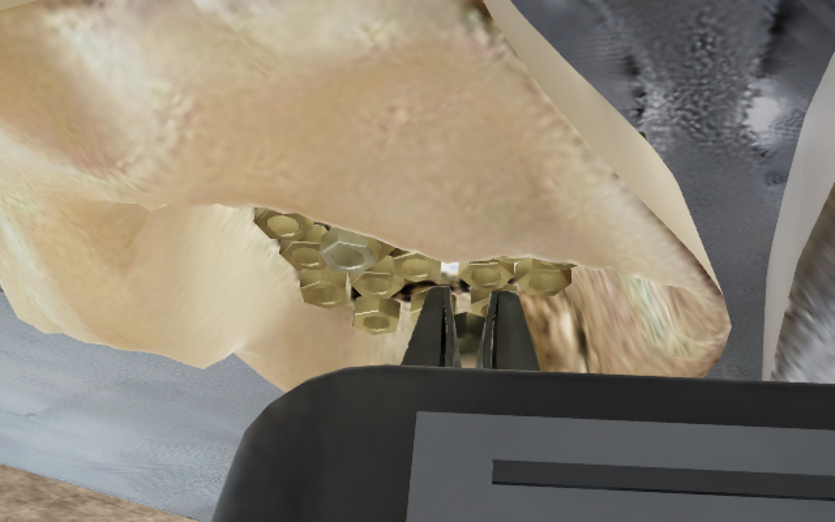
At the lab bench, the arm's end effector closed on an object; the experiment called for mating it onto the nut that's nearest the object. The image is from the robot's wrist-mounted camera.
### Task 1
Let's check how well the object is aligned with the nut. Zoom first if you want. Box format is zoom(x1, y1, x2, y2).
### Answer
zoom(340, 160, 610, 430)
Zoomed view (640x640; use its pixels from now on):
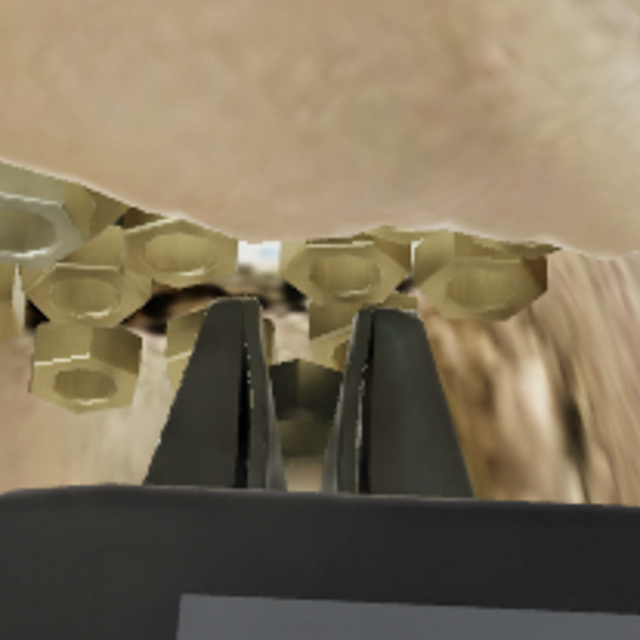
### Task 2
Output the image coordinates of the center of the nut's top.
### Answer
(179, 255)
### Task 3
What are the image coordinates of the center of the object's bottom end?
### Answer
(298, 390)
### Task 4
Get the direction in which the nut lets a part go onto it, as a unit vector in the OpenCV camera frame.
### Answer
[0.05, -0.83, 0.56]
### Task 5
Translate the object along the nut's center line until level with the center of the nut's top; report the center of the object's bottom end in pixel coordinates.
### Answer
(300, 281)
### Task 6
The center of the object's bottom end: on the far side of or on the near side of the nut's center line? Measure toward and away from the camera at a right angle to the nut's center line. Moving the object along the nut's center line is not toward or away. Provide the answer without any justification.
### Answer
far side
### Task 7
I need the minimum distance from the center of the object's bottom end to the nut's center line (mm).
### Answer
8.8 mm
